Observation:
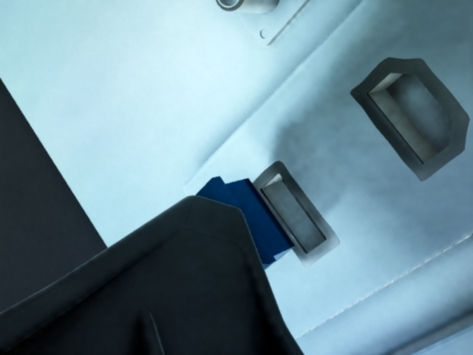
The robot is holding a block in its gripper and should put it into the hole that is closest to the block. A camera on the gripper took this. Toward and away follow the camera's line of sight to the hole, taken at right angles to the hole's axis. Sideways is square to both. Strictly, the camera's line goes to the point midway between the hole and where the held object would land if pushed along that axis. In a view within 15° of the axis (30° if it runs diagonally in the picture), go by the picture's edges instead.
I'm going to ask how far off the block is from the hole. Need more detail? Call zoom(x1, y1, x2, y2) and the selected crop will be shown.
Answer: zoom(190, 120, 370, 300)
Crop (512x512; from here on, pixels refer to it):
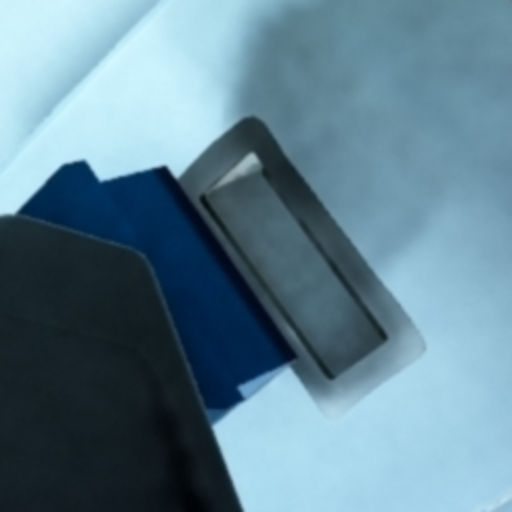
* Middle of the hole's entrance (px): (290, 265)
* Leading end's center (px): (206, 281)
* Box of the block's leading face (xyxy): [121, 164, 298, 399]
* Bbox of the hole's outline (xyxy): [196, 148, 391, 383]
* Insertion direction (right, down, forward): [0.57, -0.21, 0.79]
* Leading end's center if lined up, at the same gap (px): (220, 304)
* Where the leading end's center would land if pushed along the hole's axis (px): (277, 244)
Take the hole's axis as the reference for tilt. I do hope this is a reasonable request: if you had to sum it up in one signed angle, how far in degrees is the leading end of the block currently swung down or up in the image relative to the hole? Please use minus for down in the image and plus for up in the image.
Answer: -5°
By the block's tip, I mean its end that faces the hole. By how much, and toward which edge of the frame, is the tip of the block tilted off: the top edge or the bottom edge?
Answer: 5° toward the bottom edge
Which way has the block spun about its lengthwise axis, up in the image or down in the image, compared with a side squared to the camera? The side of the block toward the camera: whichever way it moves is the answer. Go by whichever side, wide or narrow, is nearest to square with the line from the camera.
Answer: Up
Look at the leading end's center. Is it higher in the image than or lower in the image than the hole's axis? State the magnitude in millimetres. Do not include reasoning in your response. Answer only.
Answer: Higher, 2.1 mm
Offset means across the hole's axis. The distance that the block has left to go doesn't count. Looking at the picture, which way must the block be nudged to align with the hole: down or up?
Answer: Down
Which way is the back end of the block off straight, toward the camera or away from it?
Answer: Away from the camera, by 2°.
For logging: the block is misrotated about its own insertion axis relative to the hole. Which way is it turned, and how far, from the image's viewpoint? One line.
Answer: counterclockwise 2 degrees
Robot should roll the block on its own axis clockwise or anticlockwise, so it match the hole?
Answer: clockwise
